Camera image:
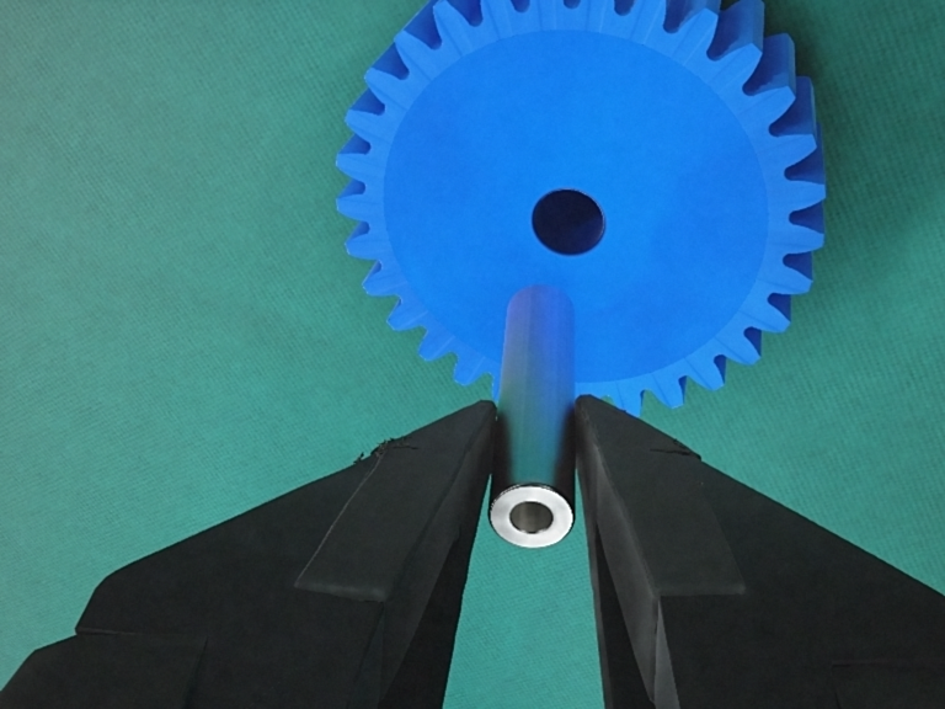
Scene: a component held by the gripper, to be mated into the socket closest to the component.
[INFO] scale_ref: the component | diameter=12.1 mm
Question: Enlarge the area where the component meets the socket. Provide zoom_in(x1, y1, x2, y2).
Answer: zoom_in(360, 90, 770, 500)
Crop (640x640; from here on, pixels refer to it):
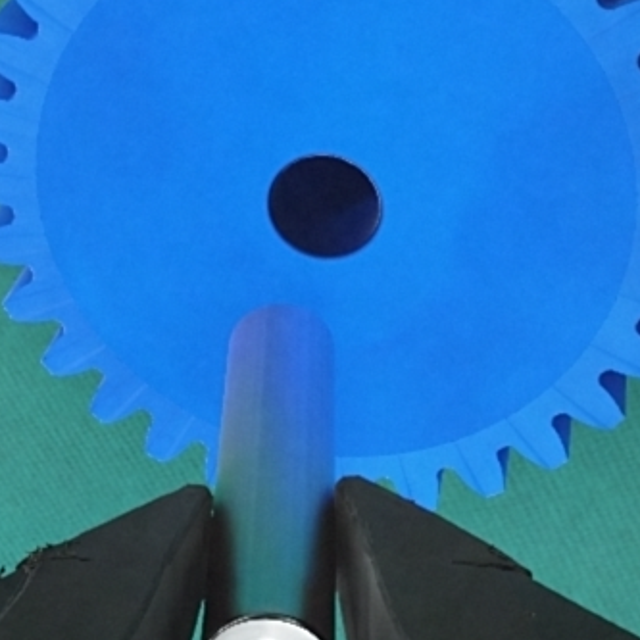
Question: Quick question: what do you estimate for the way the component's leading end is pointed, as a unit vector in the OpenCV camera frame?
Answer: [0.08, -0.56, 0.82]
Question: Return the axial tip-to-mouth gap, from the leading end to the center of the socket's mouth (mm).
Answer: 29.5 mm
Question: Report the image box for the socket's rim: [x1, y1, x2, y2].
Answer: [270, 157, 379, 256]
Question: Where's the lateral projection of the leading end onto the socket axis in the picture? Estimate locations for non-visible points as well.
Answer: [283, 323]
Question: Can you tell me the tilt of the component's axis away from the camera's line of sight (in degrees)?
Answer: 32°
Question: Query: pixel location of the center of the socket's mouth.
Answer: [324, 207]
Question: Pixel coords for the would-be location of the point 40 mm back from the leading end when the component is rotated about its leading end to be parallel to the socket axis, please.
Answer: [206, 563]
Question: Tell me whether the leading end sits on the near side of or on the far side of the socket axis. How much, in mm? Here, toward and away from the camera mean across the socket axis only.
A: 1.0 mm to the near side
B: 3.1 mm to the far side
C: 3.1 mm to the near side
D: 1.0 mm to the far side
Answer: B
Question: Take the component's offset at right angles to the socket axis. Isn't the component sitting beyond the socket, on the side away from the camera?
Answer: Yes
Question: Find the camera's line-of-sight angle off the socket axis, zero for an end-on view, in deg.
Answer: 28°
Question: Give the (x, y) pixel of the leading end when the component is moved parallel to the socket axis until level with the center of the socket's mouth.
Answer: [322, 229]
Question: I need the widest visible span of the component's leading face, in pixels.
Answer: 106 px
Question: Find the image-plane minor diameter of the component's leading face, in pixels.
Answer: 90 px
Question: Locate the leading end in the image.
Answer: [281, 347]
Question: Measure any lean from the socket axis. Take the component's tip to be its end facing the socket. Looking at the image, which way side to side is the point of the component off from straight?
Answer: Left
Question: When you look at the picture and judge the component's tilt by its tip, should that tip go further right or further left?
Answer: The tip should go further right.
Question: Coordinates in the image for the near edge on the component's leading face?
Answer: [297, 303]
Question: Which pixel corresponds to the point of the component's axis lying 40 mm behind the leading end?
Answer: [271, 571]
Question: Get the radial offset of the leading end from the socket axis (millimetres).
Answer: 3.2 mm
